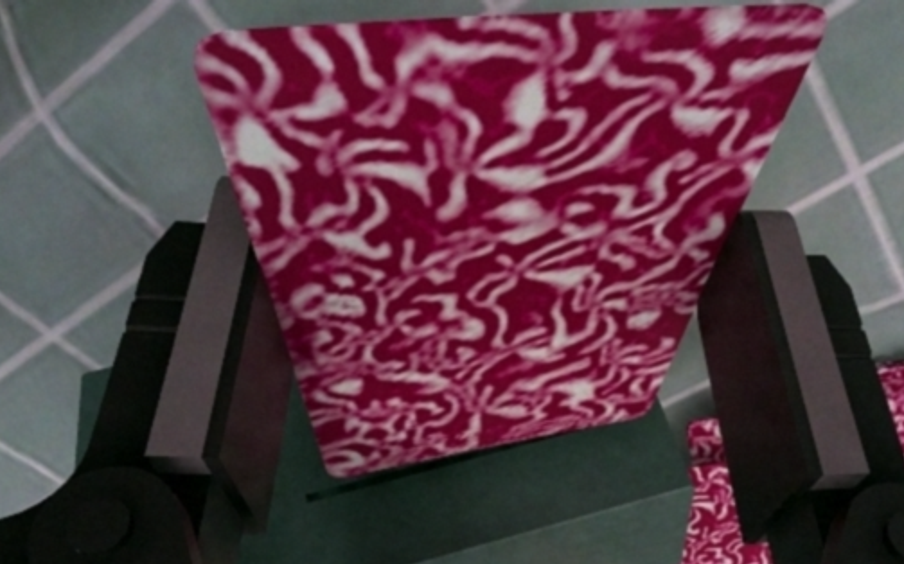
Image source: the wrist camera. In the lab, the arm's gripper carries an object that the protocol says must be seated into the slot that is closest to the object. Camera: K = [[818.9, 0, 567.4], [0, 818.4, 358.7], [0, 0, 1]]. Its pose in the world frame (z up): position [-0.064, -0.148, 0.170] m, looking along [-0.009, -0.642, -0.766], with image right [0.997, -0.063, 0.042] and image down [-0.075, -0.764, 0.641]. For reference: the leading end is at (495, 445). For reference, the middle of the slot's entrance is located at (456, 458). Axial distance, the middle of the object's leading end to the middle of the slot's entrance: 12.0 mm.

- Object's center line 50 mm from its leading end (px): (512, 274)
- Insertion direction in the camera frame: [0.05, 0.57, 0.82]
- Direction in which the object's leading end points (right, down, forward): [-0.12, 0.51, 0.85]
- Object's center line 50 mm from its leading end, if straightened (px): (446, 252)
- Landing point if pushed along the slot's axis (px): (503, 476)
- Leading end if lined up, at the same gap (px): (445, 427)
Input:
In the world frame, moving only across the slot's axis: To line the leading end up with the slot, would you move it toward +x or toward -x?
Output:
-x
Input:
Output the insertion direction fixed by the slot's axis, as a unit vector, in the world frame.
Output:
[0.00, -0.96, -0.26]
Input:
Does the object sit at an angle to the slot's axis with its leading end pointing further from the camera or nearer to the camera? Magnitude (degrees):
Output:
Further, 6°
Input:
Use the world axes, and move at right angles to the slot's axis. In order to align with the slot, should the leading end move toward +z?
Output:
No
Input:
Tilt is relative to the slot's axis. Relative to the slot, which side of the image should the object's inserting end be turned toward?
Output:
Right
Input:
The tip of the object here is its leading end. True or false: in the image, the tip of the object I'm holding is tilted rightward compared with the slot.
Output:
False
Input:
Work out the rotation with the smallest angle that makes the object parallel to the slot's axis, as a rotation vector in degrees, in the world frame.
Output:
[-4, -2, 9]
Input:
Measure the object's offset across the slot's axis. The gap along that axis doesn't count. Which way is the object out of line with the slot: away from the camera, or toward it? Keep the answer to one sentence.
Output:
It is out of line toward the camera.
